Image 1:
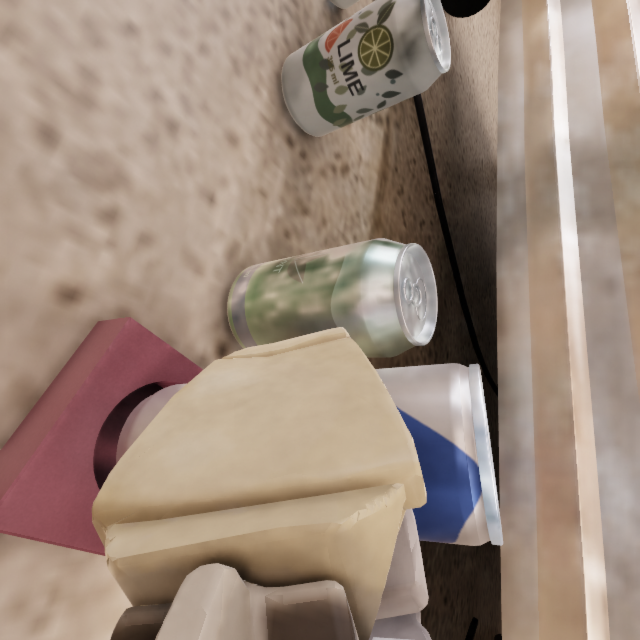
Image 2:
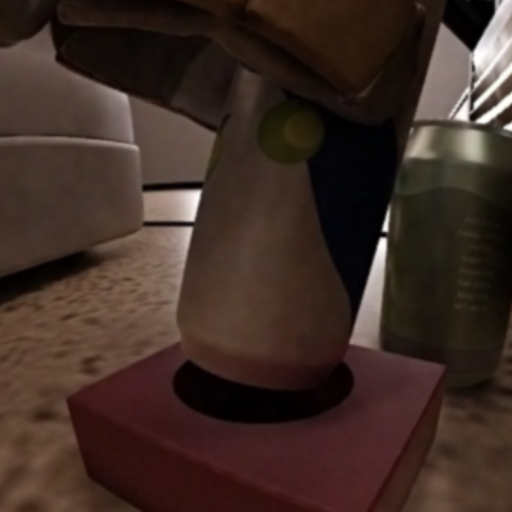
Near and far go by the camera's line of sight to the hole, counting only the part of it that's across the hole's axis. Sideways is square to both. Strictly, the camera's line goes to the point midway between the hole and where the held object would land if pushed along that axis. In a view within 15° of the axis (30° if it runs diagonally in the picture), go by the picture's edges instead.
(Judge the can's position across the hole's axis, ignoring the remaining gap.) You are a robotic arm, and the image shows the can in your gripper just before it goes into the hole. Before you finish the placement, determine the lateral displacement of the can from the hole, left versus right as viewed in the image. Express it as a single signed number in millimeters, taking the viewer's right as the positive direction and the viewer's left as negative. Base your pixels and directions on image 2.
-2 mm

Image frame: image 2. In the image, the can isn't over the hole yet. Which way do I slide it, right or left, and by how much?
Right, 2 mm

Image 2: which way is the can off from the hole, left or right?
left

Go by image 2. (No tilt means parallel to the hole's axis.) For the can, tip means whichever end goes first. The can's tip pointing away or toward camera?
toward

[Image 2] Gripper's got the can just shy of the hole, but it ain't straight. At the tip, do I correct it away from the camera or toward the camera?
Away

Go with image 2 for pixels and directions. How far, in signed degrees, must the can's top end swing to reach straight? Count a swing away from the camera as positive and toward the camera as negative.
-4°

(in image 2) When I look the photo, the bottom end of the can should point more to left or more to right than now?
right

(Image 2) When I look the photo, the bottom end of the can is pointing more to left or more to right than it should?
left

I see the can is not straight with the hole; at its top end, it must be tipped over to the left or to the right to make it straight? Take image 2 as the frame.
It must be tipped to the left.
